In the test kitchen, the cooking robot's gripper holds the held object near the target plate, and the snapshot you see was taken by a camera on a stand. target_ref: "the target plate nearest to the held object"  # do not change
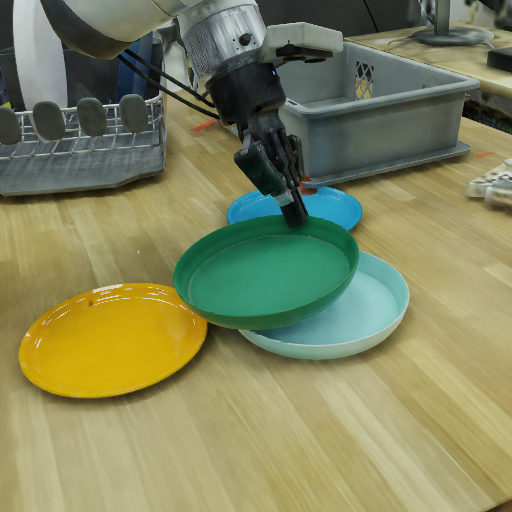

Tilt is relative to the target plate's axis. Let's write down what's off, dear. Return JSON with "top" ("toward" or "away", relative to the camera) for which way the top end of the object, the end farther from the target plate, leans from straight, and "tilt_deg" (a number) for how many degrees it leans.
{"top": "toward", "tilt_deg": 2}
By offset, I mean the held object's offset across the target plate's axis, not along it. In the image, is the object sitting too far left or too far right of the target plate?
Left
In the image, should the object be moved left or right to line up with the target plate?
Right
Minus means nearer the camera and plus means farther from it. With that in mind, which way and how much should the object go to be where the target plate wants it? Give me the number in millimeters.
-4 mm
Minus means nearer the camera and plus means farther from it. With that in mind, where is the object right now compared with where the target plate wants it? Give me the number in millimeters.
+4 mm
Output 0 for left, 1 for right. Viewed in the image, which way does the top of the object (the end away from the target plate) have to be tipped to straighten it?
1
